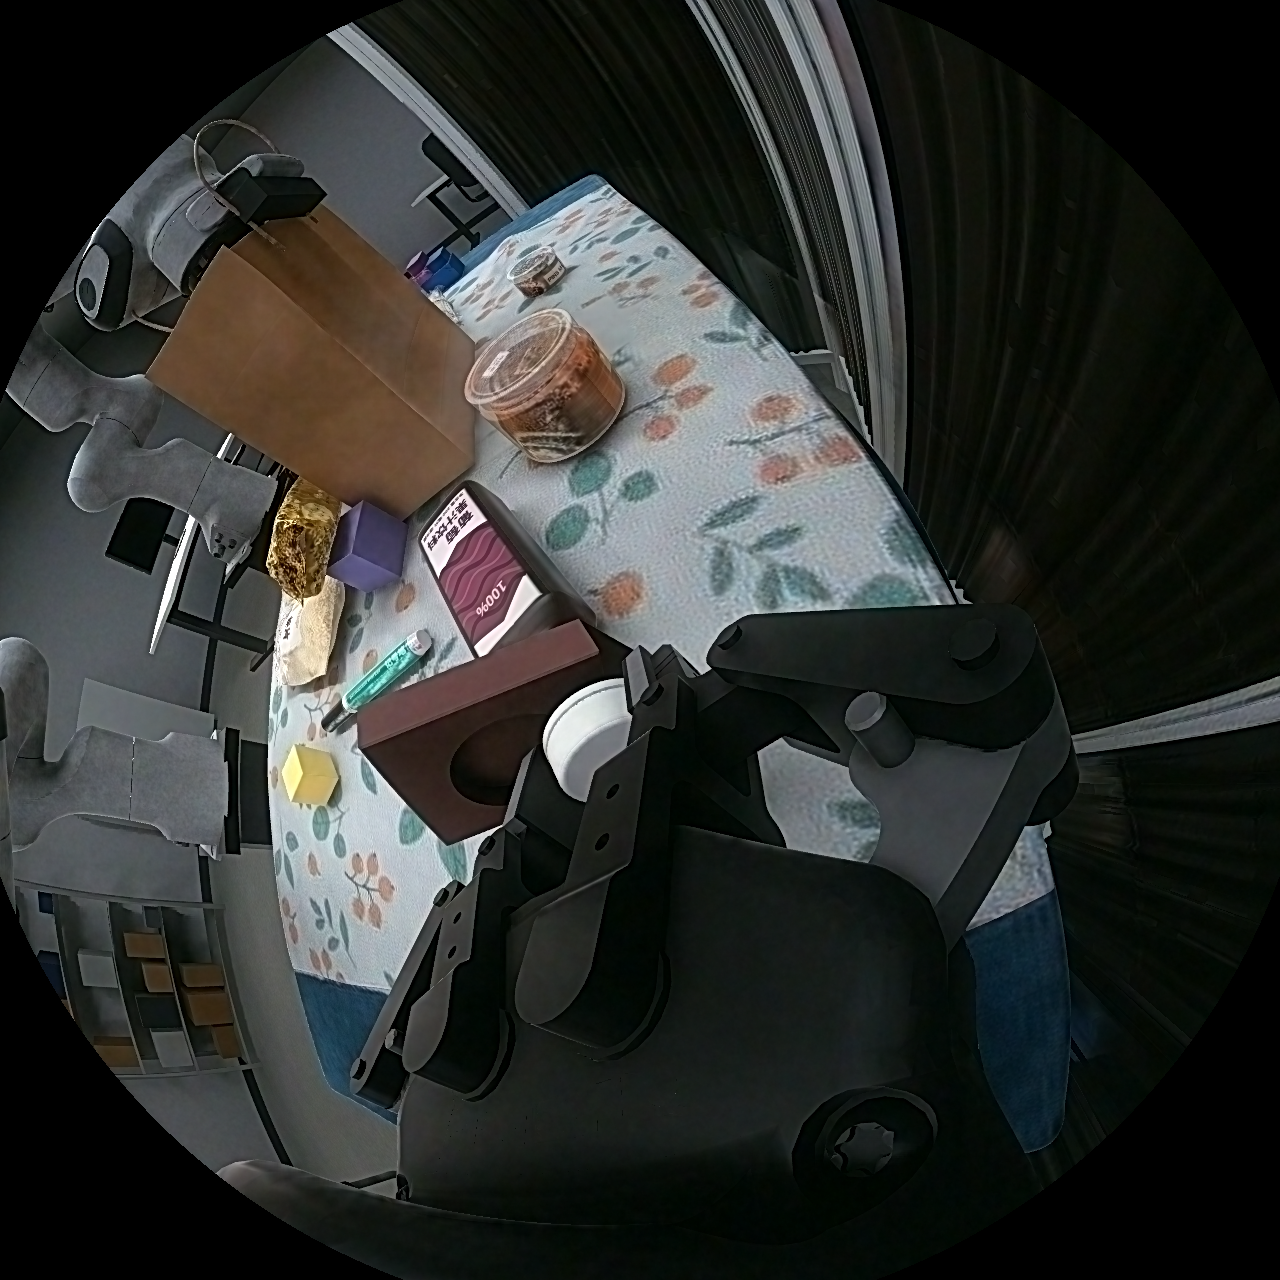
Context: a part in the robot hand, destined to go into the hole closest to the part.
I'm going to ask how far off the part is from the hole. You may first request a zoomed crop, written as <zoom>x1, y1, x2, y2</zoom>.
<zoom>400, 470, 820, 890</zoom>
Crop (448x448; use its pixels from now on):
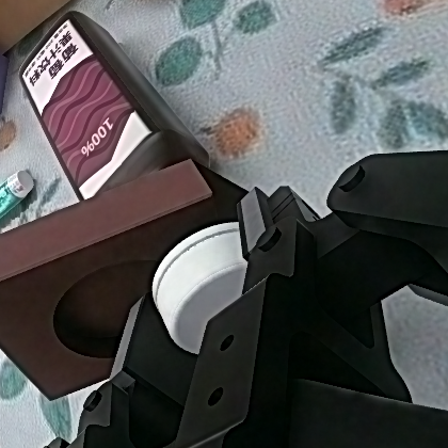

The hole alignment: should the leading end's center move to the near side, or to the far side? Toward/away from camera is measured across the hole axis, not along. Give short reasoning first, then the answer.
Leading end at x=218, y=275, hole at x=124, y=313
Gap along the axis ≈ 8.7 mm
Pushed straight in, it lands at x=206, y=254
Its miss has a component of 20.9 px to the near side
Scale that way ≈ 2.22 px/mm
Offset = 20.9 / 2.22 = 9.4 mm
Final answer: far side

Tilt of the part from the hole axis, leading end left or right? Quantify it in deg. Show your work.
Leading end at x=218, y=275
10 mm back along its center line: x=231, y=301
If it were straight, that would be at x=233, y=301
The difference has a component of 1.5 px left
At about 3.82 px/mm, that's 1.5 / 3.82 = 0.4 mm
Its rear end leans asin(0.4 / 10) = 2° that way, so its leading end points right
Final answer: right, 2 degrees

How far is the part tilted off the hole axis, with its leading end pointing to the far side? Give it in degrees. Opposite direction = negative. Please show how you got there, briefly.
Leading end at x=218, y=275
10 mm back along its center line: x=231, y=301
If it were straight, that would be at x=233, y=301
The difference has a component of 0.9 px to the near side
At about 2.21 px/mm, that's 0.9 / 2.21 = 0.4 mm
Its rear end leans asin(0.4 / 10) = 2° that way, so its leading end points to the far side
Final answer: +2
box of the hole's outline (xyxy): [53, 259, 192, 358]
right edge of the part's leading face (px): x=280, y=248
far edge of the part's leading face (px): x=231, y=314
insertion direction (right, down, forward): [-0.44, -0.56, 0.70]
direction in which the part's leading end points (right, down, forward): [-0.40, -0.55, 0.74]
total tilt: 3 degrees
